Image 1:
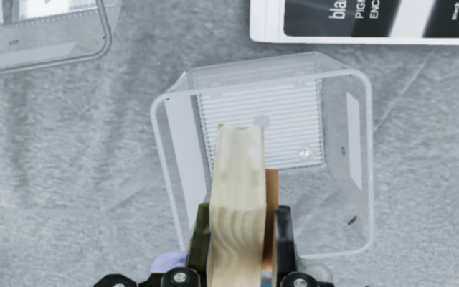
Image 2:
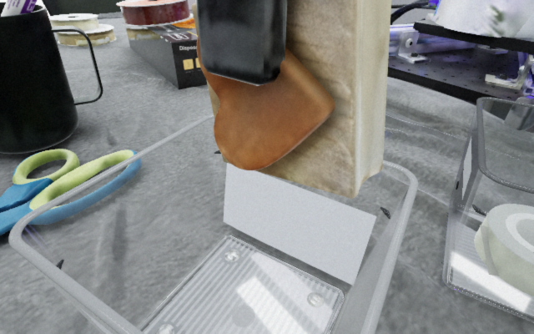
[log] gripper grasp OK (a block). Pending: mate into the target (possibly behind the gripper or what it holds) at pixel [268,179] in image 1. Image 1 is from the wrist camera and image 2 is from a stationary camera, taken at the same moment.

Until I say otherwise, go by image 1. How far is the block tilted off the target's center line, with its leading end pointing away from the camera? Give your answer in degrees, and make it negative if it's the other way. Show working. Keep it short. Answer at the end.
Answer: If it were straight, the block would be seen about 28° from end-on
It's seen about 40° from end-on
Its back end leans 40 - 28 = 12° further from the camera, so its leading end points nearer to the camera
Answer: -12
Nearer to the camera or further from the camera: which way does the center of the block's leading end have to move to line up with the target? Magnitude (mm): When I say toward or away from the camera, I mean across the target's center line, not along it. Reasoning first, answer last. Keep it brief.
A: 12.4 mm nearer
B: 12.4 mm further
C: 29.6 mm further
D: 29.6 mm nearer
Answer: Image 1: leading end at (239,168), target at (268,179)
Image 2: leading end at (295,165), target at (240,196)
Let g be the gap along the axis, d the offset away from image 1's camera, and s the offset to the right in image 1
s ≈ -13.5 mm
In image 1 it looks -6.5 mm out along the axis: 0.49 g + 0.87 d + 0.05 s = -6.5
In image 2 it looks 9.4 mm out along the axis: 0.76 g + 0.41 d - 0.5 s = 9.4
Solving: g = 10.2 mm, d = -12.4 mm
Answer: B
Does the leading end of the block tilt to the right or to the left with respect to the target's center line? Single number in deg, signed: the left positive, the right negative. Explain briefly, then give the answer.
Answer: Leading end at (239,168)
50 mm back along its center line: (235,254)
If it were straight, that would be at (239,233)
The difference has a component of 6.0 px to the left
At about 2.71 px/mm, that's 6.0 / 2.71 = 2.2 mm
Its back end leans asin(2.2 / 50) = 3° that way, so its leading end points to the right
Answer: -3
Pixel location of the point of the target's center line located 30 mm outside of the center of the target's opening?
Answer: (273,214)
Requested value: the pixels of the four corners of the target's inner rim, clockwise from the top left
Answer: (151,100), (366,72), (370,249), (189,268)
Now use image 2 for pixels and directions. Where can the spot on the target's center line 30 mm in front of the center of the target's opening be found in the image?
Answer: (238,113)
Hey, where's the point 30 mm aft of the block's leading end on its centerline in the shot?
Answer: (287,71)
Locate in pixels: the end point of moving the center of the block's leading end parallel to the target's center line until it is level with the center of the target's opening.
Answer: (293,189)
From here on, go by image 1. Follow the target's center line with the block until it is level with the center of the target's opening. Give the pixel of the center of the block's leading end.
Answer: (239,159)
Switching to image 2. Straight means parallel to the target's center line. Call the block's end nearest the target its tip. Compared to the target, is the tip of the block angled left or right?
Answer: Right.
